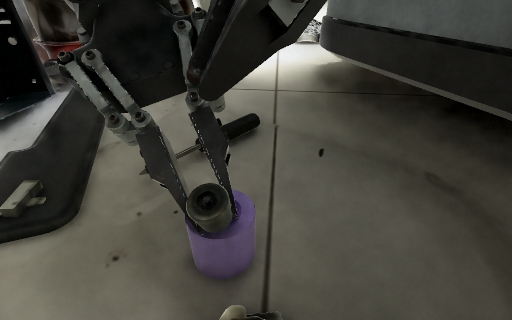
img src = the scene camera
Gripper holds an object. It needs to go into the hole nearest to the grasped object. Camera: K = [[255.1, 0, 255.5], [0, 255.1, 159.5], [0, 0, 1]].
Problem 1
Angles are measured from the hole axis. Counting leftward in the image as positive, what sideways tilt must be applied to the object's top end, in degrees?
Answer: -10°
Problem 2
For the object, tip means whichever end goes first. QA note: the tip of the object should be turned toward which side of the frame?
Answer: Left
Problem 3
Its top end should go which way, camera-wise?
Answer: Away from the camera.
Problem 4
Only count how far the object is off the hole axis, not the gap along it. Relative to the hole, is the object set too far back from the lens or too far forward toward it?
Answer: Too far forward toward the lens, 7 mm.
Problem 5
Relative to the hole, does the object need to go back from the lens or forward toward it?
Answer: Back from the lens, 7 mm.
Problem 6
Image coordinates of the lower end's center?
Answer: (216, 217)
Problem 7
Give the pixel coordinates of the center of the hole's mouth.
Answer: (220, 211)
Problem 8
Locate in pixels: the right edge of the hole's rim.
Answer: (241, 208)
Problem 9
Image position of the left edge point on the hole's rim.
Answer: (199, 214)
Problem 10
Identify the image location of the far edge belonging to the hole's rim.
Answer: (218, 196)
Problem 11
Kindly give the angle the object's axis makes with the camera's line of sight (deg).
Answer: 28
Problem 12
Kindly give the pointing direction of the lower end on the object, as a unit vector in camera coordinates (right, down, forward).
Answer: [0.11, 0.58, 0.80]
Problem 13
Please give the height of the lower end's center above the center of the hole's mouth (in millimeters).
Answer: 3
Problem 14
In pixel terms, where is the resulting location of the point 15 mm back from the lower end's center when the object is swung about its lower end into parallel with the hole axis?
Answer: (213, 195)
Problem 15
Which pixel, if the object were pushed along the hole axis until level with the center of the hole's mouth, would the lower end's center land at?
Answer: (216, 221)
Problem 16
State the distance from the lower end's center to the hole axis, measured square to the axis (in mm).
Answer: 7
